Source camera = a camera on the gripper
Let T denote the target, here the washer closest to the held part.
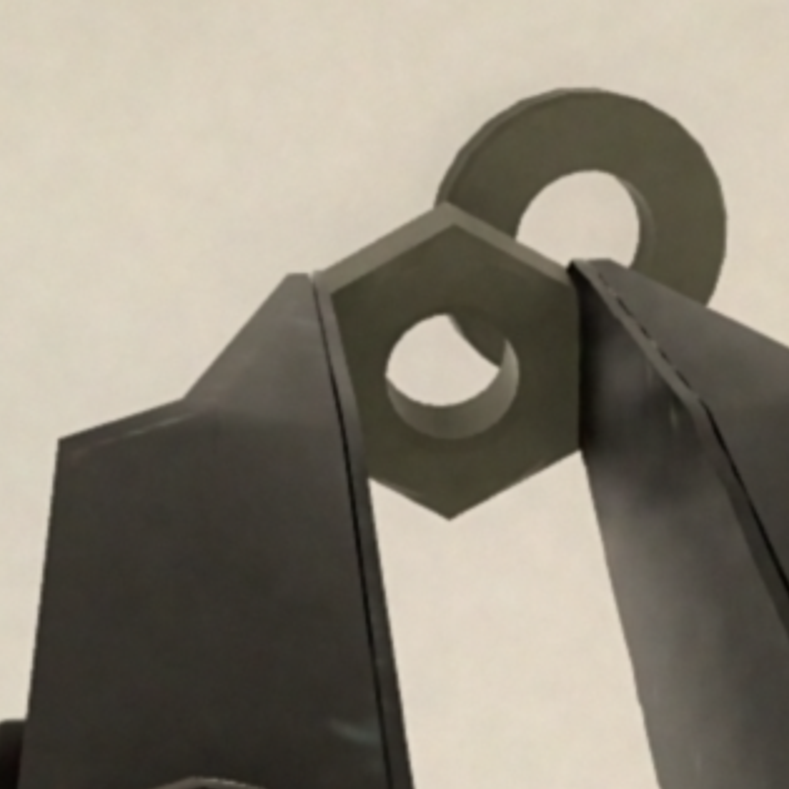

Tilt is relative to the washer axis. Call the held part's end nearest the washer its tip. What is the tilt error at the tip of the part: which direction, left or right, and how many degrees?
Right, 11.6°
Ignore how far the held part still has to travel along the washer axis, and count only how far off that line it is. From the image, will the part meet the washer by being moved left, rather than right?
No
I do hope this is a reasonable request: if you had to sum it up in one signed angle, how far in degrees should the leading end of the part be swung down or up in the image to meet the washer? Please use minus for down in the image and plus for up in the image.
-3.9°
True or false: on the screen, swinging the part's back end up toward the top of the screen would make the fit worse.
False
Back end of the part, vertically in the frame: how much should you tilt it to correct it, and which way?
3.9°, up
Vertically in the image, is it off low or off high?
Low
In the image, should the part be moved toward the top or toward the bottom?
Top
